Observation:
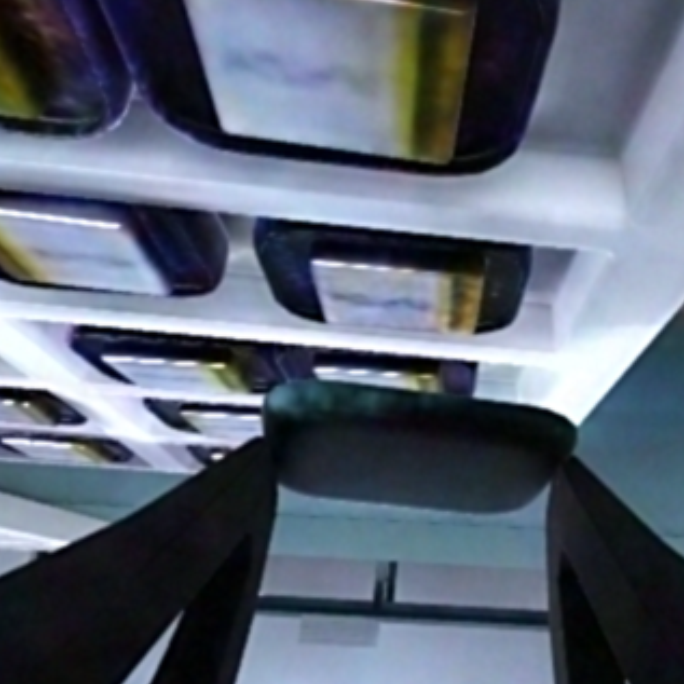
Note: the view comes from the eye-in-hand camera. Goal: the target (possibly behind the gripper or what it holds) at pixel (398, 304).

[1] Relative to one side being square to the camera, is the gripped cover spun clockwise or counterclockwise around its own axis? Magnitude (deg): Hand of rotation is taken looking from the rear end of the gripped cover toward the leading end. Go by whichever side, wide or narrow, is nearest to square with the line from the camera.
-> Clockwise, 6 degrees
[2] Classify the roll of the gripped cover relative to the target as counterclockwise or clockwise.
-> Clockwise
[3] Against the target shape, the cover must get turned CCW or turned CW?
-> CCW
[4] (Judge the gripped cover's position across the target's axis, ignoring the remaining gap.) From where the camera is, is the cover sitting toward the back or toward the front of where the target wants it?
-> front
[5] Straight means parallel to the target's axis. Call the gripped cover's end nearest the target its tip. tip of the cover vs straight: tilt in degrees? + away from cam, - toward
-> +10°
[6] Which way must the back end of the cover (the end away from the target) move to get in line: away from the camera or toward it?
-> Away from the camera
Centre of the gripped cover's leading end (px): [415, 449]
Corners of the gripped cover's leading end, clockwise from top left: [259, 369], [599, 412], [526, 506], [265, 478]
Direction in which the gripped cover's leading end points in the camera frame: [0.03, -0.82, 0.57]
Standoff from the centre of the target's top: 27.4 mm
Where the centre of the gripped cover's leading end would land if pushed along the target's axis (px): [429, 290]
